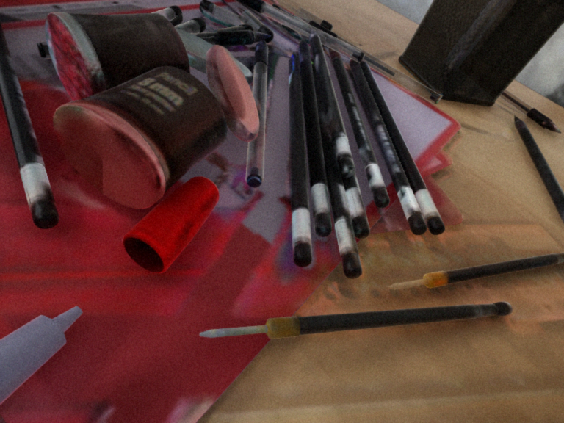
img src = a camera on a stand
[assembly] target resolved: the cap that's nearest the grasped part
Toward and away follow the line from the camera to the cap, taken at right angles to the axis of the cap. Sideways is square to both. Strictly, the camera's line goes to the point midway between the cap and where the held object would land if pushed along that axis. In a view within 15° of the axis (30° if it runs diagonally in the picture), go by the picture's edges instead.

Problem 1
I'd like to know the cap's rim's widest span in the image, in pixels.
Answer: 47
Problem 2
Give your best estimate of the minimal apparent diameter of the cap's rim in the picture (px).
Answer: 21
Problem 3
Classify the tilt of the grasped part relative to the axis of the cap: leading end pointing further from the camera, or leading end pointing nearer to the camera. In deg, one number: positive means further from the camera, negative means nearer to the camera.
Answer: 0.2
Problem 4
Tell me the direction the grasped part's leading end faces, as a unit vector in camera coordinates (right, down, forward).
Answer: [0.50, -0.48, 0.72]
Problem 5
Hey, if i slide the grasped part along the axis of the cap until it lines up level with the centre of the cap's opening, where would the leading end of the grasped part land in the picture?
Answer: (140, 248)
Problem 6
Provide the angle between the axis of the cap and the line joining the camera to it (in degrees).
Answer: 64.4
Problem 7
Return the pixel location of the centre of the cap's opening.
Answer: (143, 255)
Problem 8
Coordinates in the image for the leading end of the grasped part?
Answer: (79, 309)
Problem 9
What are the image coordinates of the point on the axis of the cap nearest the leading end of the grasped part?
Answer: (84, 316)
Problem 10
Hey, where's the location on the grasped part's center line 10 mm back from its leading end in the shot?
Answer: (40, 339)
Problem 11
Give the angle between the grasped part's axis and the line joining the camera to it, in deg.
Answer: 75.1
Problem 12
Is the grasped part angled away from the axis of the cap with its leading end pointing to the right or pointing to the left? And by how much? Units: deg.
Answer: 9.4 degrees right
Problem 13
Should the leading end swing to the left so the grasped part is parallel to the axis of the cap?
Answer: yes
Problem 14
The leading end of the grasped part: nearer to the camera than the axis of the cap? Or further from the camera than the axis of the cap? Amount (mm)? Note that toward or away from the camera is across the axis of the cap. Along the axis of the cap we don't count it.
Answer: 2.3 mm nearer
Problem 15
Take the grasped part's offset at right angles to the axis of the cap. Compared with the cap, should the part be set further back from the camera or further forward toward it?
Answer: Further back
